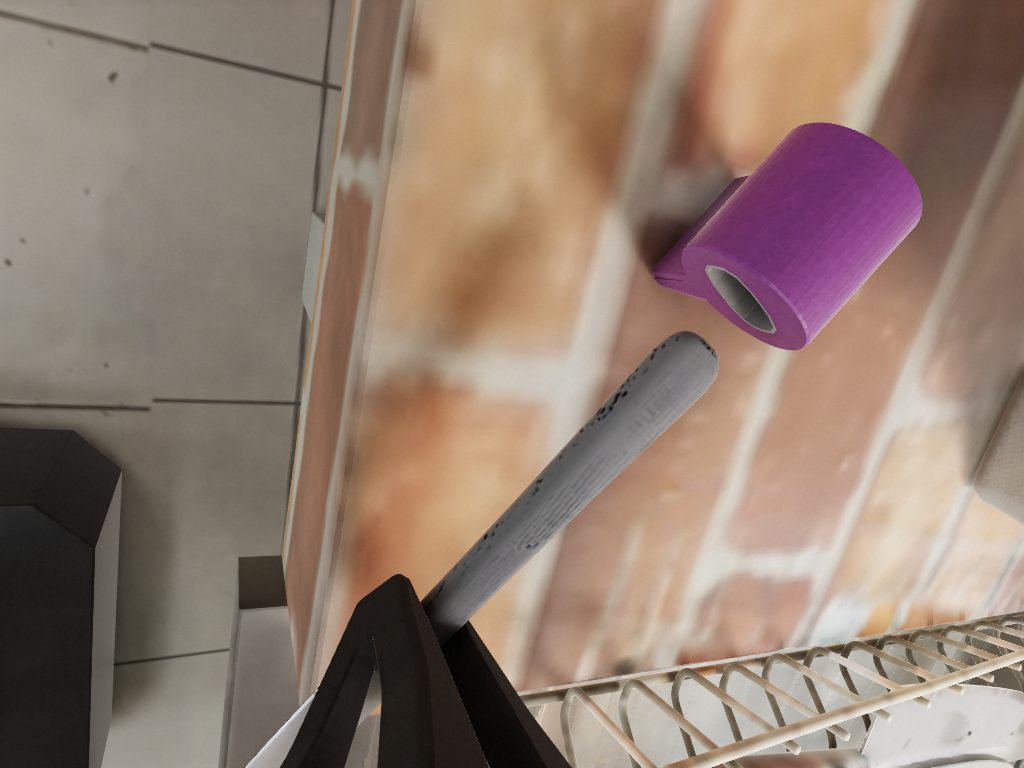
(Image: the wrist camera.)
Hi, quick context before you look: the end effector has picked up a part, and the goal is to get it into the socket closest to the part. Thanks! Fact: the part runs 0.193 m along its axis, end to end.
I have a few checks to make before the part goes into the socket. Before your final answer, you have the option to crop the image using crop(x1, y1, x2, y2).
crop(450, 210, 850, 610)
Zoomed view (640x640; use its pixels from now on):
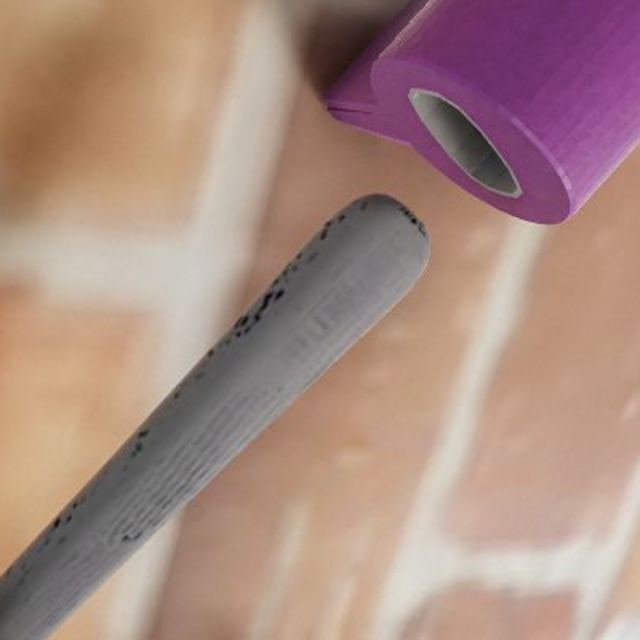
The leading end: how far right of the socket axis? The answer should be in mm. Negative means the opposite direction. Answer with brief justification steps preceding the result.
Leading end at (410, 213), socket at (464, 144)
Gap along the axis ≈ 11.4 mm
Pushed straight in, it lands at (469, 148)
Its miss has a component of 5.9 px right
Scale that way ≈ 7.84 px/mm
Offset = 5.9 / 7.84 = 0.8 mm
So: 0.8
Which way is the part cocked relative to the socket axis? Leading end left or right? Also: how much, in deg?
2° right
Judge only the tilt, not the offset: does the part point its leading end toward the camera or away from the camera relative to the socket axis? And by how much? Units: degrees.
7° toward
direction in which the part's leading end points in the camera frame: [0.68, -0.72, -0.12]
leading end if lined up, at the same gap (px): (405, 209)
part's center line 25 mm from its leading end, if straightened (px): (281, 355)
